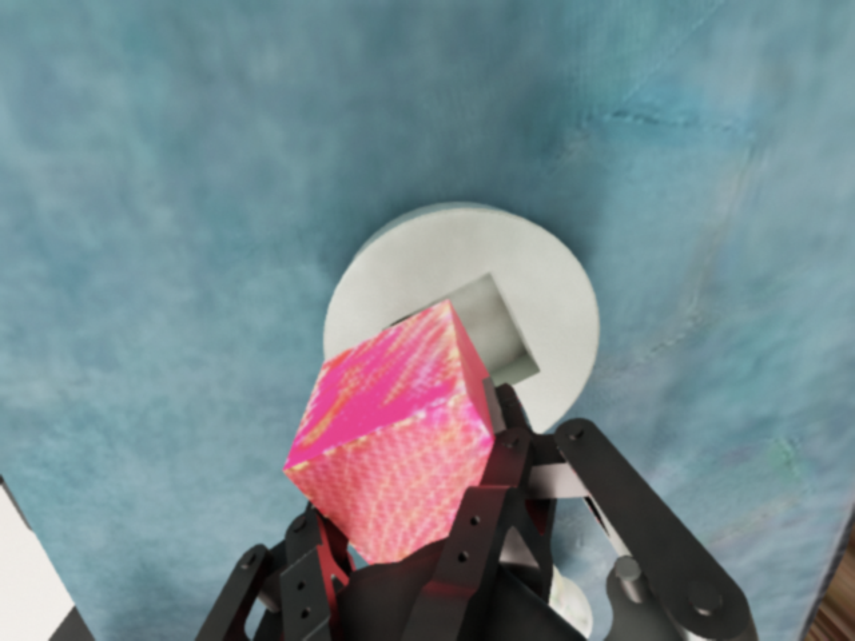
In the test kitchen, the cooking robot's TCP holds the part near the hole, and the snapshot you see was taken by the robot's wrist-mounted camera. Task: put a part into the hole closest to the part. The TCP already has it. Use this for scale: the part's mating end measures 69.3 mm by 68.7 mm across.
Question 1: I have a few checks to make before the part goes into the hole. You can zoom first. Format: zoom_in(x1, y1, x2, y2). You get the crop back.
zoom_in(160, 151, 650, 641)
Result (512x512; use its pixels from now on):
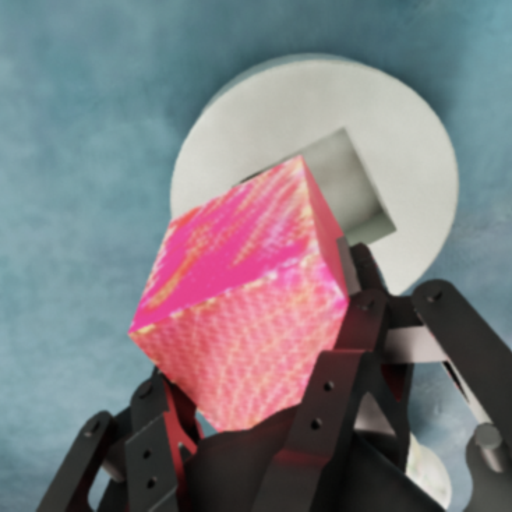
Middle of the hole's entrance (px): (316, 209)
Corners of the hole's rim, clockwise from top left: (228, 186), (347, 124), (398, 230), (290, 282)
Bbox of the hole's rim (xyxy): [228, 124, 398, 282]
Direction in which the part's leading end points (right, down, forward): [-0.03, -0.43, 0.90]
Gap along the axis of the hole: 34 mm
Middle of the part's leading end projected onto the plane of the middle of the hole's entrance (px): (267, 212)

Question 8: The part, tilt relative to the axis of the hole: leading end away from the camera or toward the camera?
Toward

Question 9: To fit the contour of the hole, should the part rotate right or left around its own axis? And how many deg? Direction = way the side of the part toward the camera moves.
Right, 0.1 degrees

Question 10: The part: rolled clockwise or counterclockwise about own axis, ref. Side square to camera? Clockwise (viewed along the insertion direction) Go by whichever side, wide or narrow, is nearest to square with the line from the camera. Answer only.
Counterclockwise

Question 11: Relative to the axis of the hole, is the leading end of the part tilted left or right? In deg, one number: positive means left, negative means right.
-2.0

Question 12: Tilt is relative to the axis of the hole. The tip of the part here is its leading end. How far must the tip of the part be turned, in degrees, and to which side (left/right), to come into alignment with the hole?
2.0 degrees, left
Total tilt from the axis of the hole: 4.8 degrees
